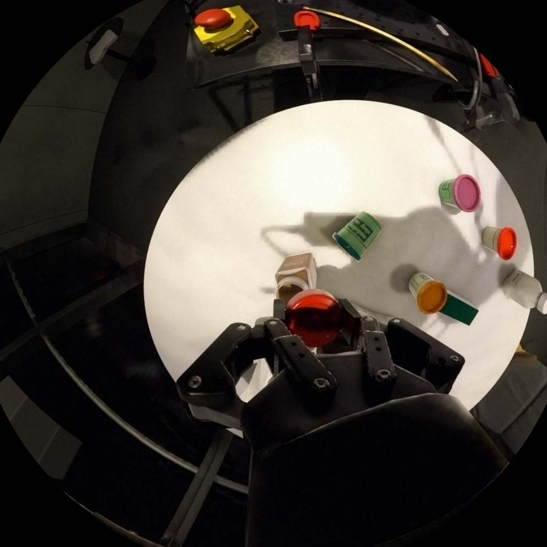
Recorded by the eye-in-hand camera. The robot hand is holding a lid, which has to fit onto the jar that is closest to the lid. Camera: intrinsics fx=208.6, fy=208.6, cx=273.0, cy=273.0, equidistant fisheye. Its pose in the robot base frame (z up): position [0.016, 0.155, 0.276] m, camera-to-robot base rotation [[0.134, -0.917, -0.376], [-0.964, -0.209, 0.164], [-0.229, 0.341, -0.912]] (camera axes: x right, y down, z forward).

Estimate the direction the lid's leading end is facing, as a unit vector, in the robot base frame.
[-0.18, 0.20, -0.96]

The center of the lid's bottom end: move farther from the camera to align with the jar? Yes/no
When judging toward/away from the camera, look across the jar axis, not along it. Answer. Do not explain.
yes

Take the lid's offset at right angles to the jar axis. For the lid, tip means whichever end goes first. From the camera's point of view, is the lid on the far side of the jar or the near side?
The near side

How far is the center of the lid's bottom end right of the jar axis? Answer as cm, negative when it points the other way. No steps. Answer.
2.24

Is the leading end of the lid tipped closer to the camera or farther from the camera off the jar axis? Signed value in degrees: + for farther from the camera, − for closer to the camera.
11

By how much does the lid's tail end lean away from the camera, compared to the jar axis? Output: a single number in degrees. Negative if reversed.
-11

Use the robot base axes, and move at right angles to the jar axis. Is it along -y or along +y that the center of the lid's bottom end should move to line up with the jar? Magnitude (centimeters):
+y, 2.27 cm

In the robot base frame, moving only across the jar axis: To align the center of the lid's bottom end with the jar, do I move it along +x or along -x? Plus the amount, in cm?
-x, 1.83 cm

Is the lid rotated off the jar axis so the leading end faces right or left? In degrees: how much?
left, 12°

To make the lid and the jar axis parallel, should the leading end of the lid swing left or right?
right
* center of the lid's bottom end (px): (311, 315)
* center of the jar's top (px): (291, 297)
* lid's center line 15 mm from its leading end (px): (315, 323)
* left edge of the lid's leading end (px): (284, 310)
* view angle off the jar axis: 28°
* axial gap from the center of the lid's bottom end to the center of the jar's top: 5.56 cm
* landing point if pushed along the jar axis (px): (315, 287)
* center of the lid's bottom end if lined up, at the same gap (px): (280, 327)
